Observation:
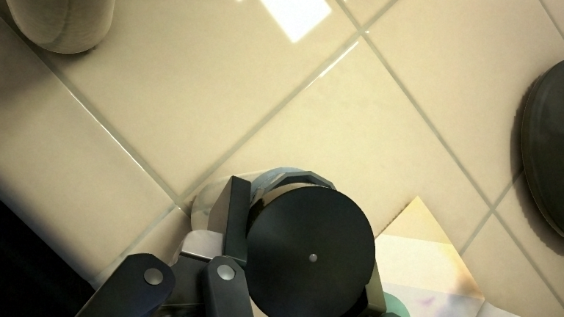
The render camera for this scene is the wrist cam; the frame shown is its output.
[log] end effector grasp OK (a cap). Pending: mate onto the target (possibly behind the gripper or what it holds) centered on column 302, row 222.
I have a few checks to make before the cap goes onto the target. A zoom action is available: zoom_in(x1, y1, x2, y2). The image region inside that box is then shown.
zoom_in(190, 67, 440, 317)
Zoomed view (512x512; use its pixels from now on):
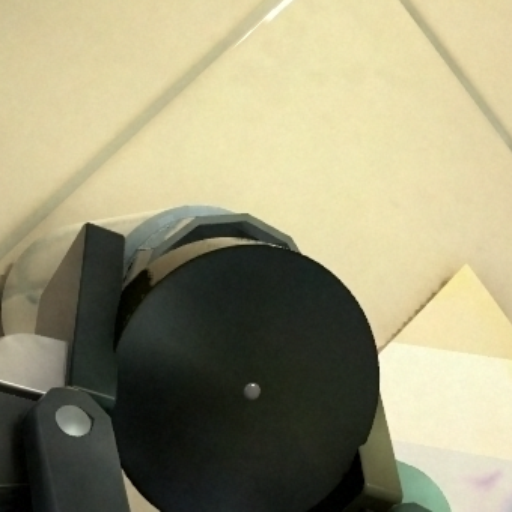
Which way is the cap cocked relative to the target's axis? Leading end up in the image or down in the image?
up
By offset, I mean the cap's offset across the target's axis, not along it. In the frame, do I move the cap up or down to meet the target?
up
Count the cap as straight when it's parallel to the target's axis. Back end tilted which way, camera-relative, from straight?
Toward the camera.
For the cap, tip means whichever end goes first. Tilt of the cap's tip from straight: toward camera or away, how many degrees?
Away, 5.1°
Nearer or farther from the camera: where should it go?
farther
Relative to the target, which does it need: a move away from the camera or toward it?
away
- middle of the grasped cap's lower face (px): (223, 372)
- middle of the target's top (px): (231, 319)
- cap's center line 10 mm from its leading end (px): (245, 387)
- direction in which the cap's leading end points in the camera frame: [-0.31, -0.05, 0.95]
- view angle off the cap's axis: 24.1°
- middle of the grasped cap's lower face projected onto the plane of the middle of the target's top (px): (193, 367)
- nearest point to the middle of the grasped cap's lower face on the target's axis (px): (262, 321)
